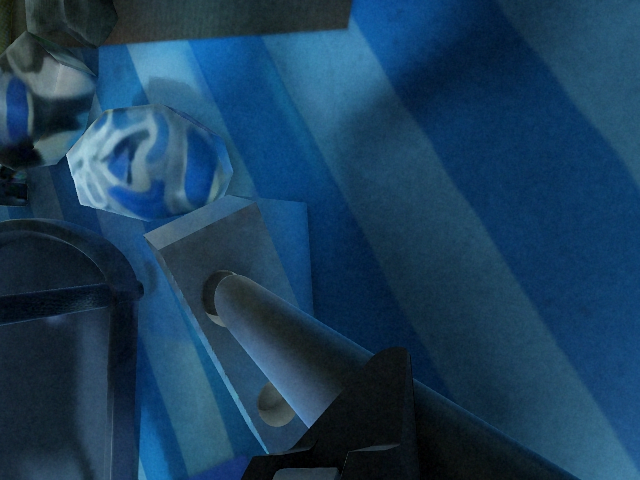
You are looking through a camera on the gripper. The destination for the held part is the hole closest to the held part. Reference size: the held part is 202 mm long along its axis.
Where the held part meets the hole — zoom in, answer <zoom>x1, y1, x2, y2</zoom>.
<zoom>130, 170, 440, 480</zoom>
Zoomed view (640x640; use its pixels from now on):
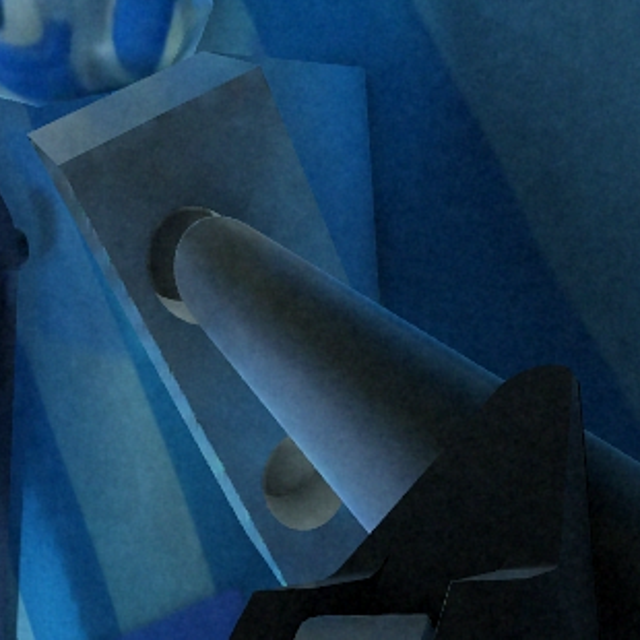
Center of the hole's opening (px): (200, 266)
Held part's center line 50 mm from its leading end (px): (295, 336)
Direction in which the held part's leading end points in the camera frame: [-0.42, -0.07, 0.90]
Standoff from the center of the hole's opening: 16.2 mm
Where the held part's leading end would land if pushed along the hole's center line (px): (206, 259)
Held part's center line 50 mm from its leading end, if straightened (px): (326, 360)

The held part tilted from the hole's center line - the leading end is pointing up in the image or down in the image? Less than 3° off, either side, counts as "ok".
Down

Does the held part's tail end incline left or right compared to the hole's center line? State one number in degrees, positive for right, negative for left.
-7

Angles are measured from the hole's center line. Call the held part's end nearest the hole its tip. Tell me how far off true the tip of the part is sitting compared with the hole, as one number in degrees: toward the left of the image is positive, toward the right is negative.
-7°

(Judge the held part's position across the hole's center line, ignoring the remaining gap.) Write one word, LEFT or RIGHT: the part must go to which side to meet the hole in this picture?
LEFT

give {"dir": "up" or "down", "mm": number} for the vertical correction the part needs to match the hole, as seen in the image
{"dir": "down", "mm": 1.6}

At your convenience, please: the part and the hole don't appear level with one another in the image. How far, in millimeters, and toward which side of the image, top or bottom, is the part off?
Toward the top, 1.6 mm
